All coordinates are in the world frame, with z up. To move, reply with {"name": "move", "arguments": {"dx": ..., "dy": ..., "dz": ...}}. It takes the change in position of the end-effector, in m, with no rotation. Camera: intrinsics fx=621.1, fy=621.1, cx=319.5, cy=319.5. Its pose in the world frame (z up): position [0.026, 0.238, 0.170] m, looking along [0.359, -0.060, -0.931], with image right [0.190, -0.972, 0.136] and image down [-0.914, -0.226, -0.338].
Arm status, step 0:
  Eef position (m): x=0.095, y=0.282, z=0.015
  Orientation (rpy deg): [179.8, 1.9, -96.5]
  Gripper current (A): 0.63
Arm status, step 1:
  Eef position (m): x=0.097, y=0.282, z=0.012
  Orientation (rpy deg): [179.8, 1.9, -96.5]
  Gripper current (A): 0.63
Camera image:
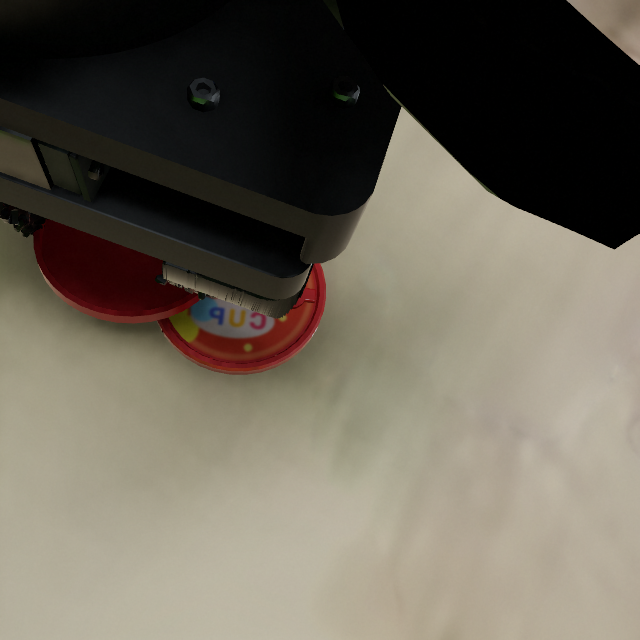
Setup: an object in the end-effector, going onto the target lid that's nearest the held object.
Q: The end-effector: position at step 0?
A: x=0.095, y=0.282, z=0.015
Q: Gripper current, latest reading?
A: 0.63 A
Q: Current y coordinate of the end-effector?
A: 0.282
